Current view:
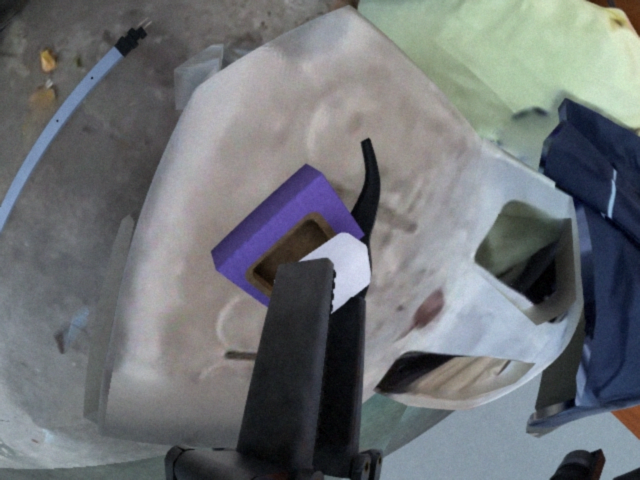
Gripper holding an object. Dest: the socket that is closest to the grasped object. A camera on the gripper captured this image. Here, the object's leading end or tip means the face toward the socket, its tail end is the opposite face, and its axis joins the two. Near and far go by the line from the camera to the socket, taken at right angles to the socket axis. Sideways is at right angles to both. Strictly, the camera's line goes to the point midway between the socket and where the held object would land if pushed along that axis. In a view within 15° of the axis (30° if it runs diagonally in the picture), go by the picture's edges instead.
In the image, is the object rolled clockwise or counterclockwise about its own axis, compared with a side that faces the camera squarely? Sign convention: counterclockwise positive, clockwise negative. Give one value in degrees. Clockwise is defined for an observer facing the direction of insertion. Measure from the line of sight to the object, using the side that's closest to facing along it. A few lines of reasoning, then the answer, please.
Across its leading end, its midline runs from (279, 296) to (348, 247)
Square to the camera, that would run from (285, 303) to (344, 239)
So it's rolled about 18° clockwise
So: -18
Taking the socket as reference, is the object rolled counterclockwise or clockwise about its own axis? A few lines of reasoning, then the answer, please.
Across its leading end, its midline runs from (279, 296) to (348, 247)
Matched to the socket, that would run from (284, 303) to (345, 239)
So it's rolled about 17° clockwise
So: clockwise
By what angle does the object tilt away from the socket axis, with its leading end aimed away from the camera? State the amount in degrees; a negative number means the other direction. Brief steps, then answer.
Leading end at (315, 271)
10 mm back along its center line: (328, 284)
If it were straight, that would be at (325, 284)
The difference has a component of 1.9 px farther from the camera
At about 1.65 px/mm, that's 1.9 / 1.65 = 1.2 mm
Its tail end leans asin(1.2 / 10) = 7° that way, so its leading end points closer to the camera
So: -7
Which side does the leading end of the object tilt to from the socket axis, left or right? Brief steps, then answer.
Leading end at (315, 271)
10 mm back along its center line: (328, 284)
If it were straight, that would be at (325, 284)
The difference has a component of 2.9 px right
At about 2.41 px/mm, that's 2.9 / 2.41 = 1.2 mm
Its tail end leans asin(1.2 / 10) = 7° that way, so its leading end points left
So: left
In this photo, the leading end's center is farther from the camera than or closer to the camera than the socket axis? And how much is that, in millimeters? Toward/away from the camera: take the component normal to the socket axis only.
closer, 3.4 mm
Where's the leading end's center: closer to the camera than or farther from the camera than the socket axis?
closer
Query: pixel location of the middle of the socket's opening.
(295, 260)
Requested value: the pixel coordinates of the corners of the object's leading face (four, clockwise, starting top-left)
(269, 278), (344, 227), (352, 265), (287, 312)
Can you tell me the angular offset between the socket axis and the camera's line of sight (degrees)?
39 degrees
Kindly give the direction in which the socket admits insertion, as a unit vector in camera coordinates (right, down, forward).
[-0.44, -0.46, 0.77]
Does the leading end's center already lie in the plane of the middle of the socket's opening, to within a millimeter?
no
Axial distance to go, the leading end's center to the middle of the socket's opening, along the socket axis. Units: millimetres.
18.6 mm
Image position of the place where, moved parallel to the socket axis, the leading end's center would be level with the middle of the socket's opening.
(298, 250)
